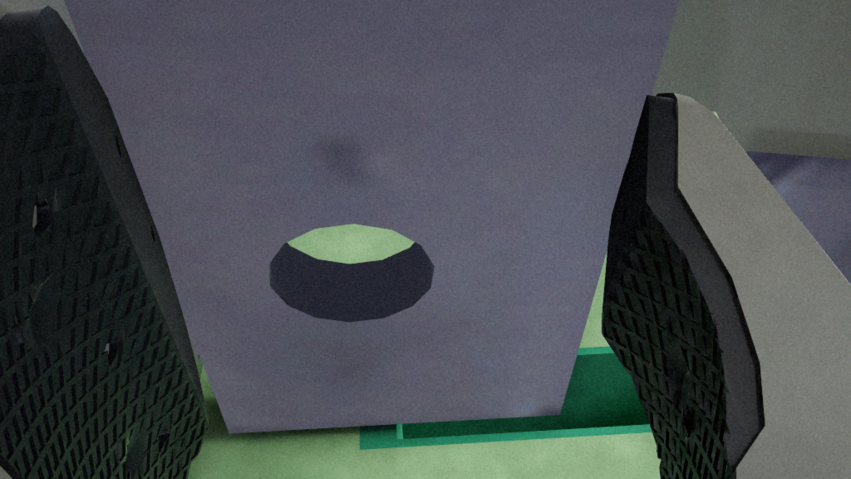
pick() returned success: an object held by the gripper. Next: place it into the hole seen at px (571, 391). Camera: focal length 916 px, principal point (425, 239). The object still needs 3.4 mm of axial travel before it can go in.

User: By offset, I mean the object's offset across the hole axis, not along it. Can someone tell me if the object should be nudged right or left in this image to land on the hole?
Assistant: It should be nudged right.
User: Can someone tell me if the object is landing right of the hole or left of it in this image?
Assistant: It's landing left of it.
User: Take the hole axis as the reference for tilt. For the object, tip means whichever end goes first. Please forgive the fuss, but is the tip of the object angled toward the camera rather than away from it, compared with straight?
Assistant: No
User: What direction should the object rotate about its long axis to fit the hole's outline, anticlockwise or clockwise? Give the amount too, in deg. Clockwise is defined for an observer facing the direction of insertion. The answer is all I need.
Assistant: 0°
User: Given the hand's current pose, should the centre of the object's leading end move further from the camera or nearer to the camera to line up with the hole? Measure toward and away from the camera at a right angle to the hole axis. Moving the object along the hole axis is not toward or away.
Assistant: further
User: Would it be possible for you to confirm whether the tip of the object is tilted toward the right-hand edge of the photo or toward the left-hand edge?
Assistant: It is tilted toward the left-hand edge.
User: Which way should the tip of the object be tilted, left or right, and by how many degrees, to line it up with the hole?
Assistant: Right, 2 degrees
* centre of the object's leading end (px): (394, 396)
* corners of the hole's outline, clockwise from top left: (395, 366), (733, 345), (759, 417), (396, 439)
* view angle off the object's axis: 28°
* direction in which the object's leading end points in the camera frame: [0.02, 0.62, 0.79]
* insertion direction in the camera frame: [0.04, 0.71, 0.70]
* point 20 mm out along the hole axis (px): (580, 304)
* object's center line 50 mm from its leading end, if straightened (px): (363, 128)
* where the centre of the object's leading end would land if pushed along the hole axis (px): (395, 409)
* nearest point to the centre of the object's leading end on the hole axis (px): (572, 377)
